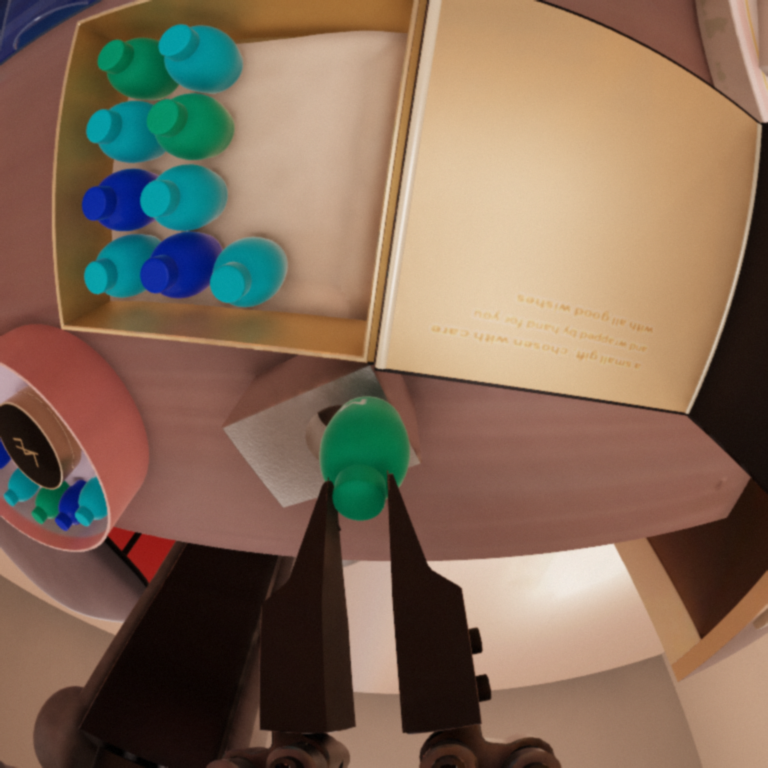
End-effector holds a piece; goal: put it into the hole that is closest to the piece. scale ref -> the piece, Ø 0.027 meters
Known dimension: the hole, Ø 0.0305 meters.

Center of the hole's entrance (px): (344, 439)
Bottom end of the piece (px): (368, 426)
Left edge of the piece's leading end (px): (334, 421)
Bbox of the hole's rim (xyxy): [305, 405, 384, 470]
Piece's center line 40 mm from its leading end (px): (358, 499)
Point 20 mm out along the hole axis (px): (339, 473)
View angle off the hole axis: 36°
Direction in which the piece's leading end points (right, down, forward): [0.02, -0.35, 0.93]
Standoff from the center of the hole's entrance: 10.0 mm
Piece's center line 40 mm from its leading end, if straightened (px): (361, 511)
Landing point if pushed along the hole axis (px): (369, 411)

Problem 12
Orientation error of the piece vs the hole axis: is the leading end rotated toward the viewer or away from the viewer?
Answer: Away

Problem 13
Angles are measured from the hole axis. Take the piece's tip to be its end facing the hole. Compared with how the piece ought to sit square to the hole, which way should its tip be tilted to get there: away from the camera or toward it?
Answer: Toward it

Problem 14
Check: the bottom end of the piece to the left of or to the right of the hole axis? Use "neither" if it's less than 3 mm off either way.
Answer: Right

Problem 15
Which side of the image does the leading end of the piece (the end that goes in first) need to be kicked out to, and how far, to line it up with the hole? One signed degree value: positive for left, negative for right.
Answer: 2°

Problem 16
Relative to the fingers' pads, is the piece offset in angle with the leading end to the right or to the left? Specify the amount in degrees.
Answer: Right, 3°

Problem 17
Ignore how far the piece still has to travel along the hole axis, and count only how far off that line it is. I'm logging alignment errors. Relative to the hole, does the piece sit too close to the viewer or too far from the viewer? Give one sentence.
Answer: It sits too close to the viewer.
